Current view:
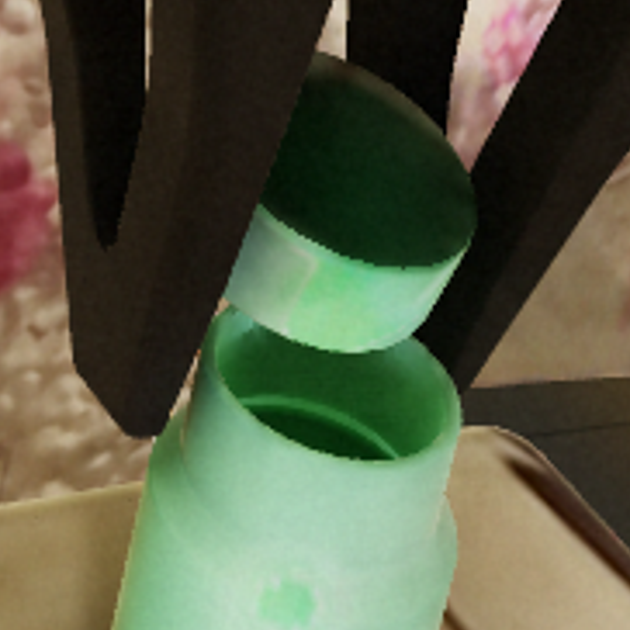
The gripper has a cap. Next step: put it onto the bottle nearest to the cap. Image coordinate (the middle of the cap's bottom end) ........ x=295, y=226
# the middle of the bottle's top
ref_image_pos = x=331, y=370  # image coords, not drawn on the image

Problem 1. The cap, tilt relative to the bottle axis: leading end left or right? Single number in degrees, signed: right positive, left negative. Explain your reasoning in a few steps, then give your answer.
Leading end at x=295, y=226
10 mm back along its center line: x=335, y=150
If it were straight, that would be at x=316, y=133
The difference has a component of 23.1 px right
At about 10.38 px/mm, that's 23.1 / 10.38 = 2.2 mm
Its top leans asin(2.2 / 10) = 13° that way, so its leading end points left
Final answer: -13
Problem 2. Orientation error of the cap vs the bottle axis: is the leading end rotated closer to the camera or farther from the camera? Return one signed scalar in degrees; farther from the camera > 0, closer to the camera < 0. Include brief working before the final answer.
If it were straight, the cap would be seen about 61° from end-on
It's seen about 52° from end-on
Its top leans 61 - 52 = 9° closer to the camera, so its leading end points farther from the camera
Final answer: 9
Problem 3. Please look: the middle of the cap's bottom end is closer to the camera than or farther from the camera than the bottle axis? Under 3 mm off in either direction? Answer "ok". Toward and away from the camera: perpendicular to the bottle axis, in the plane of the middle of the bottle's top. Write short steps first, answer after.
Leading end at x=295, y=226, bottle at x=331, y=370
Gap along the axis ≈ 8.3 mm
Pushed straight on, it lands at x=278, y=302
Its miss has a component of 49.4 px farther from the camera
Scale that way ≈ 6.06 px/mm
Offset = 49.4 / 6.06 = 8.2 mm
Final answer: farther
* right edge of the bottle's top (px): x=464, y=413
